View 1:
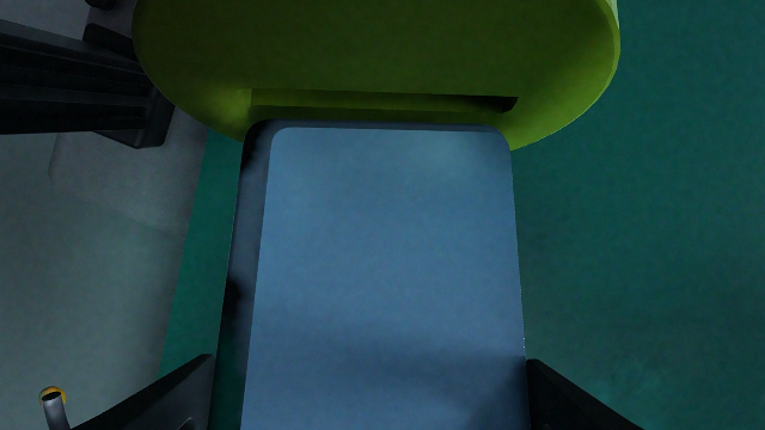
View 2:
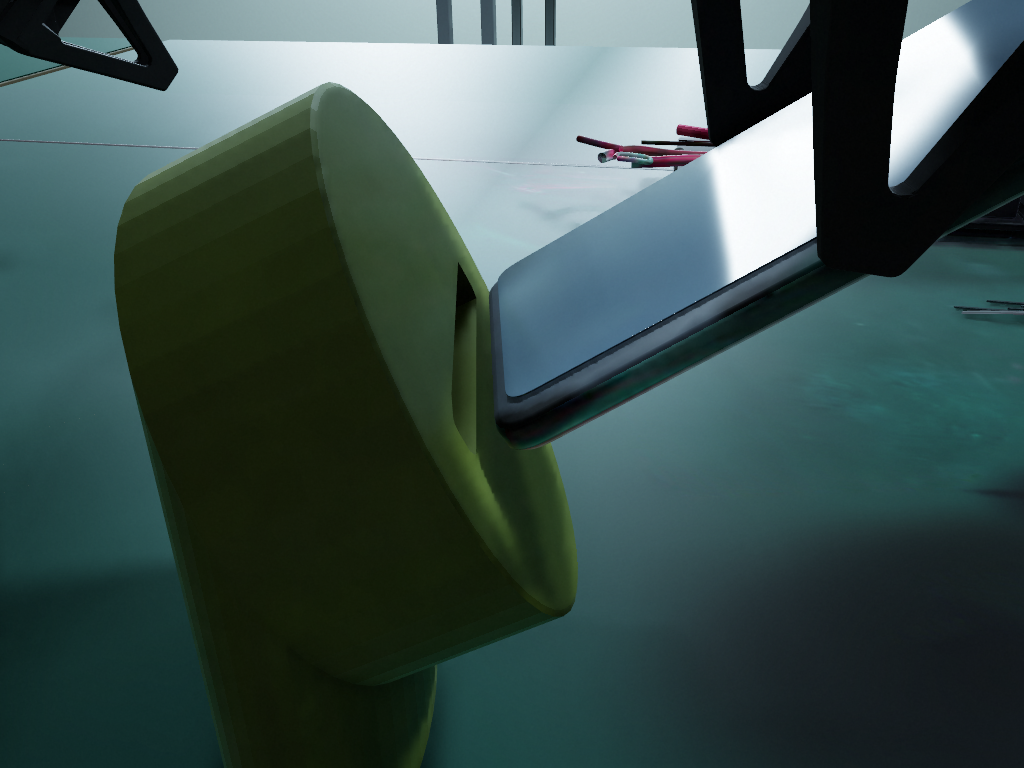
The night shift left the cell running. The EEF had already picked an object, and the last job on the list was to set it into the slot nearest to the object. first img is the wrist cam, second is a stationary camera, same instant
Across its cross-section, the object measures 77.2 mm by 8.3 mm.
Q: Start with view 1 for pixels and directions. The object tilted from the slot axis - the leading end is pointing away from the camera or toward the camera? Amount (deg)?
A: Away, 5 degrees
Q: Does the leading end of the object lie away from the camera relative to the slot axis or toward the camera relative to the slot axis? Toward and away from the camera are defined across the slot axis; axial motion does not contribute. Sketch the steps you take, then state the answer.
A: View 1: leading end at [376, 124], slot at [376, 100]
View 2: leading end at [495, 361], slot at [465, 345]
Let g be the gap along the axis, d the offset away from view 1's camera, and s the offset to the right in view 1
s ≈ 0.2 mm
In view 1 it looks 6.8 mm out along the axis: 0.89 g + 0.45 d = 6.8
In view 2 it looks 6.0 mm across the axis (down is positive): 0.92 d - 0.39 s = 6.0
Solving: g = 4.3 mm, d = 6.6 mm
Final answer: Away
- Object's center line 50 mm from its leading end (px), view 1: [372, 291]
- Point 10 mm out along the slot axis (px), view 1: [375, 133]
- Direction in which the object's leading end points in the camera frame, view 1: [0.02, -0.95, 0.31]
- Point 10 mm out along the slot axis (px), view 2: [506, 327]
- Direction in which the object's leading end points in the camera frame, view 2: [-0.86, 0.47, 0.21]
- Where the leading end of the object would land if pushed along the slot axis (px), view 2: [478, 368]
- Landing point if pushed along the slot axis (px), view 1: [377, 111]
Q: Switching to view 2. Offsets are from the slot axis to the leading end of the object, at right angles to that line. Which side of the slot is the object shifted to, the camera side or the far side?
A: The far side, 2.9 mm.
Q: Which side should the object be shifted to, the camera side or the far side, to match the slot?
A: The camera side, 2.9 mm.
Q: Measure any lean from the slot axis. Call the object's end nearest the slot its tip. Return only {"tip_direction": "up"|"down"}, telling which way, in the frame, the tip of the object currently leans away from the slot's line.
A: {"tip_direction": "down"}
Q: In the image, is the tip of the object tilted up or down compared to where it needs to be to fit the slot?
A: down
